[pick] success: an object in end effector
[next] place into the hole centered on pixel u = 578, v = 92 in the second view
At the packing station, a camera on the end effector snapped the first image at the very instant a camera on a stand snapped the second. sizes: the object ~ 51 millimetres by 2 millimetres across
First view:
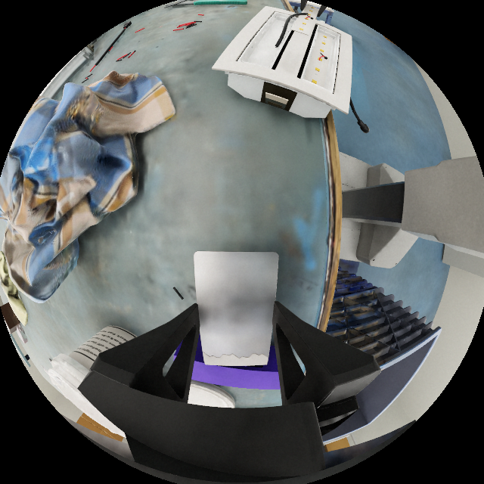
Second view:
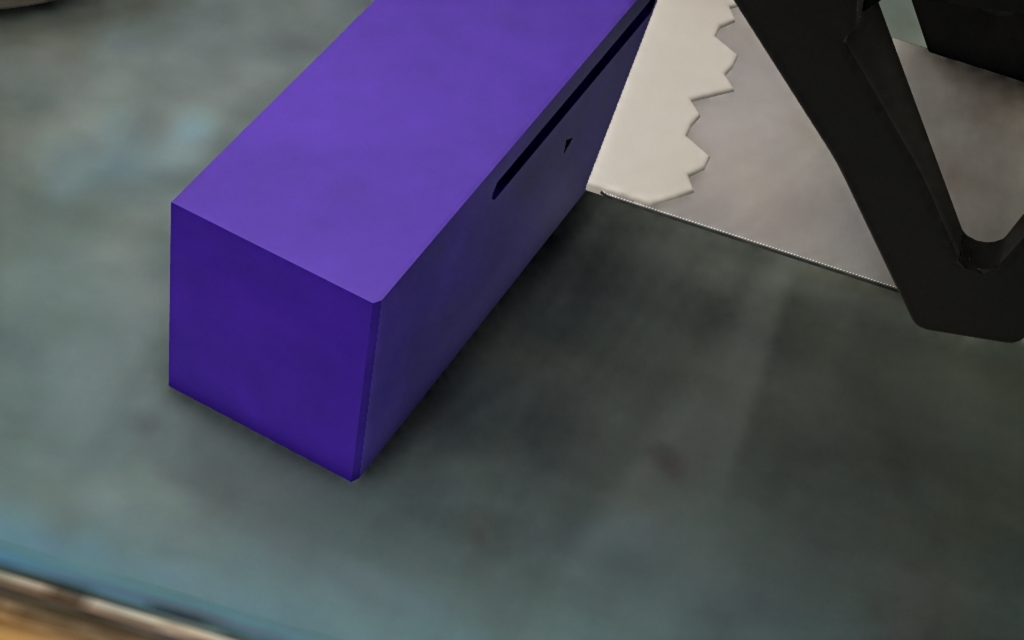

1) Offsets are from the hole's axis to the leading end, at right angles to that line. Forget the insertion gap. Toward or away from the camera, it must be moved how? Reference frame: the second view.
Away from the camera

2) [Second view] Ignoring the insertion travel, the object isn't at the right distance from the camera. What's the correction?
Move it farther from the camera.

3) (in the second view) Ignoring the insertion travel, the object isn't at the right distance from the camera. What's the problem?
It's too close to the camera.

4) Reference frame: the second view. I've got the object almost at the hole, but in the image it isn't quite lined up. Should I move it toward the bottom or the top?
bottom

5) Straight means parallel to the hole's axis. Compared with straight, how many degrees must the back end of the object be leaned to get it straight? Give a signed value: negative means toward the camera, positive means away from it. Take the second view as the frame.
-11°

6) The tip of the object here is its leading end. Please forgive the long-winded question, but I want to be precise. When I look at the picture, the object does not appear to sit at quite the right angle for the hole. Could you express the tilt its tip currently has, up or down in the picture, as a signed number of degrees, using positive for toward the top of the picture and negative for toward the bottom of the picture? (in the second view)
-7°

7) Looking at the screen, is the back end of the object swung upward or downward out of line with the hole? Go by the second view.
upward
